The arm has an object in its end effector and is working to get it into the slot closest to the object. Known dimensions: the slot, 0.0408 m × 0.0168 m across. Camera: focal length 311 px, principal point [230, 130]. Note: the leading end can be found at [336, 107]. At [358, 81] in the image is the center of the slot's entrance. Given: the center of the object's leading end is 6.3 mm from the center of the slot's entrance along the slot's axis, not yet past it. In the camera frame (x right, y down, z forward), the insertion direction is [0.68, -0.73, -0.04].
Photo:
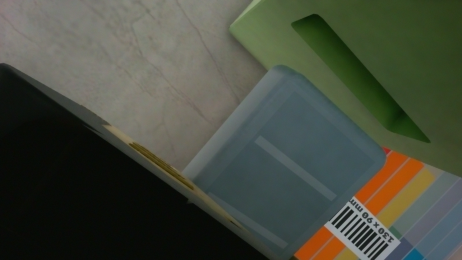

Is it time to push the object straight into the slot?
No. Tilt the object's back end 9 deg nearer to the camera, pivoting on its leading end. Roll it 5 deg anticlockwise, as seen from its back end. Shift the object 7 mm nearer to the camera. Then guide it straight in.
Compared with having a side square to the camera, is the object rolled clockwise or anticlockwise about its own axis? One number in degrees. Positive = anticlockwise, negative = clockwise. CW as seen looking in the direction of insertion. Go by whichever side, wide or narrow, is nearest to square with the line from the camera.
-30
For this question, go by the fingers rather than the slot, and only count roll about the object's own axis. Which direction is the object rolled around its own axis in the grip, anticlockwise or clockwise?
clockwise
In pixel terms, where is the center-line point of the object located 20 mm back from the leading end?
[284, 163]
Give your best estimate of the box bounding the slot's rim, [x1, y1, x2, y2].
[288, 12, 434, 145]
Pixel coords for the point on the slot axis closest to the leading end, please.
[340, 101]
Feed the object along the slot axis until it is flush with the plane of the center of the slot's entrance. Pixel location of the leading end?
[353, 90]
